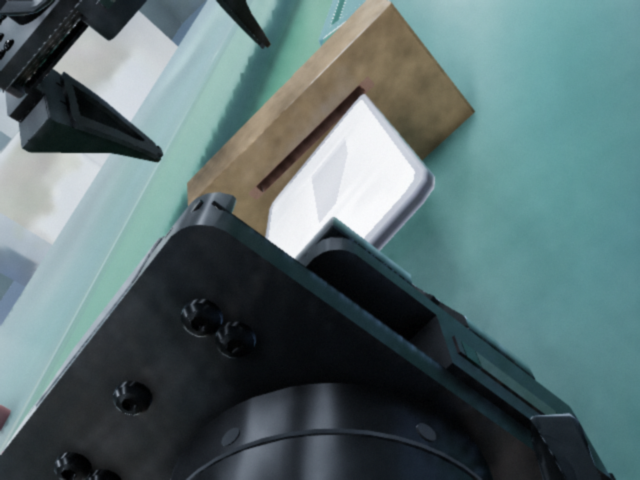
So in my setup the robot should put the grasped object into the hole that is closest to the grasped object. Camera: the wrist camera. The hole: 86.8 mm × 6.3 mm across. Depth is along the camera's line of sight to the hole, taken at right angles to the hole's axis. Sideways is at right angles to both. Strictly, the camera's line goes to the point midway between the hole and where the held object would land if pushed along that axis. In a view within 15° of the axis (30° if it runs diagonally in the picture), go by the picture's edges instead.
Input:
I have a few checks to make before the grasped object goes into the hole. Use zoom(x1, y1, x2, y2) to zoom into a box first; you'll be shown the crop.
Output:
zoom(160, 0, 480, 320)
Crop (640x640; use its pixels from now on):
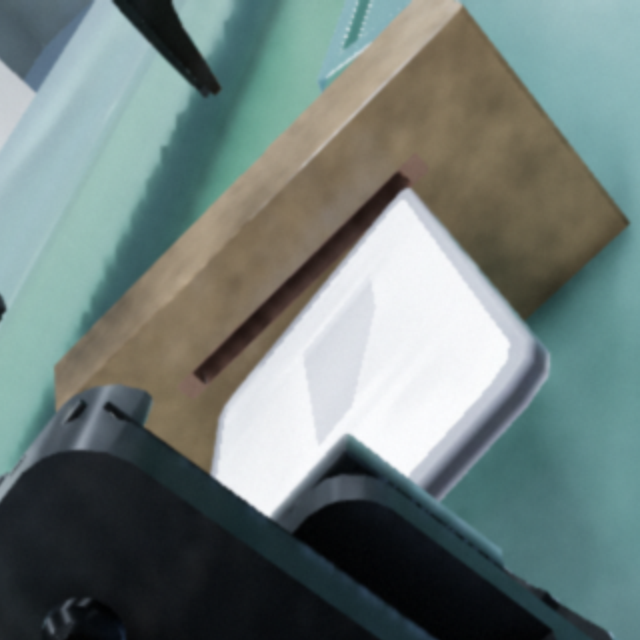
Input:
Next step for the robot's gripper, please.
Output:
Swing the grasped object's tail end 5° right and 12° to the far side, pivoting on its leading end. Twist it 7° clockwise, as seen from its tail end. Shift the grasped object 0.002 m to the near side. Then push it straight in.
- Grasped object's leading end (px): [316, 305]
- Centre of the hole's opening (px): [300, 280]
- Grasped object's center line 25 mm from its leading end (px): [318, 326]
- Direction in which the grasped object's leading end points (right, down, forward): [-0.03, -0.37, 0.93]
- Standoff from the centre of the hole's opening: 0.017 m
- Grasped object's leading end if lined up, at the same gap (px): [312, 300]
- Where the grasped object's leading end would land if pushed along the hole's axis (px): [304, 285]
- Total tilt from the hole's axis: 13°
